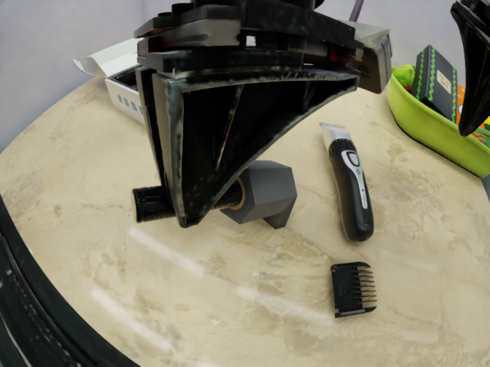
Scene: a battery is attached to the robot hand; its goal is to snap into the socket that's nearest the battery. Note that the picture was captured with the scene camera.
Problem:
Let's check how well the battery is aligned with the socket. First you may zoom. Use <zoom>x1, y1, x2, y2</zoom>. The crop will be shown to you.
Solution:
<zoom>150, 110, 300, 260</zoom>
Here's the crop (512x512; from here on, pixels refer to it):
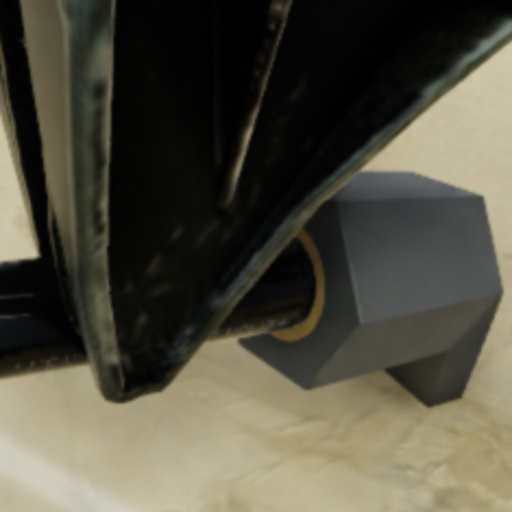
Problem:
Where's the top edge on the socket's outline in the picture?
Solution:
(276, 231)
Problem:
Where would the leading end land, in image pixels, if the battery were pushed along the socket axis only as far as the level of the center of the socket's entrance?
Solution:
(302, 278)
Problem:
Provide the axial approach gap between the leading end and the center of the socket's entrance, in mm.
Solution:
3
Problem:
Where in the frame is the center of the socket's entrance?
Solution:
(282, 280)
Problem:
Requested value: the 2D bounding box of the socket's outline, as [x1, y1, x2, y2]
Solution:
[252, 231, 315, 328]
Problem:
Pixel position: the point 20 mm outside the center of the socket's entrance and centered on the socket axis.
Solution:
(200, 291)
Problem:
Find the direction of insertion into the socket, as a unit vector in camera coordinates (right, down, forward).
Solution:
[0.73, -0.08, 0.68]
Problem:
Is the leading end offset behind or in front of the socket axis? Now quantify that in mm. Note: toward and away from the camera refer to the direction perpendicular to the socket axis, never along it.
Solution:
6 mm in front
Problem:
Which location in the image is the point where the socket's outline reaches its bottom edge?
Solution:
(289, 329)
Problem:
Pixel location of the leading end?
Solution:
(291, 280)
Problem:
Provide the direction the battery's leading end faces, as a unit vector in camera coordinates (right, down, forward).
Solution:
[0.76, -0.08, 0.64]
